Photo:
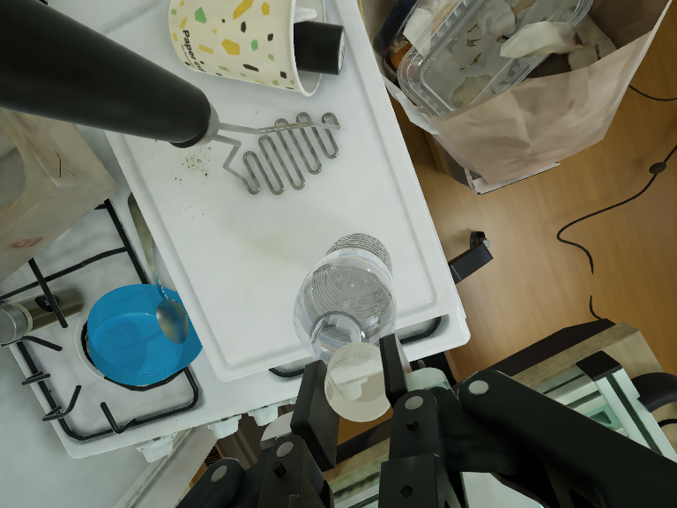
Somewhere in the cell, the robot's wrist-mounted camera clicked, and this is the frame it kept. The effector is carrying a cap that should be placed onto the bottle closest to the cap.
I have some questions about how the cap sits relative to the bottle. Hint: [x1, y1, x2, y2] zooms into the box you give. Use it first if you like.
[310, 290, 480, 460]
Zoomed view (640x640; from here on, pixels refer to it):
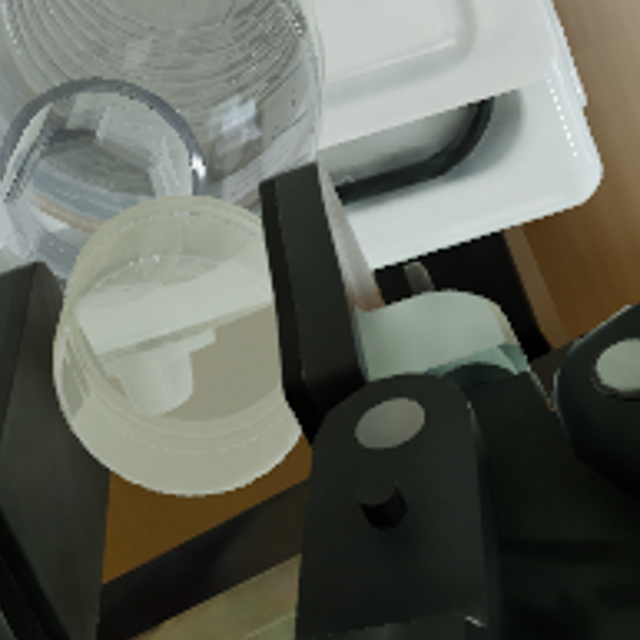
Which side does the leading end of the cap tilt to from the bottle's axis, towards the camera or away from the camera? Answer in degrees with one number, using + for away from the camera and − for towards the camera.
+4
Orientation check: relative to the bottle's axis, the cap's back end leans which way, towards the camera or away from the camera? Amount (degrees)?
Towards, 4°
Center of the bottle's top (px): [90, 215]
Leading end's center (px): [189, 314]
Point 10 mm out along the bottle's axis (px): [79, 253]
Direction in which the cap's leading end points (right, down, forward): [0.12, -0.12, 0.99]
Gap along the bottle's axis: 20.4 mm
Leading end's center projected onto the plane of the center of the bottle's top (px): [198, 229]
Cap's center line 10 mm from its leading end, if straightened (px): [183, 366]
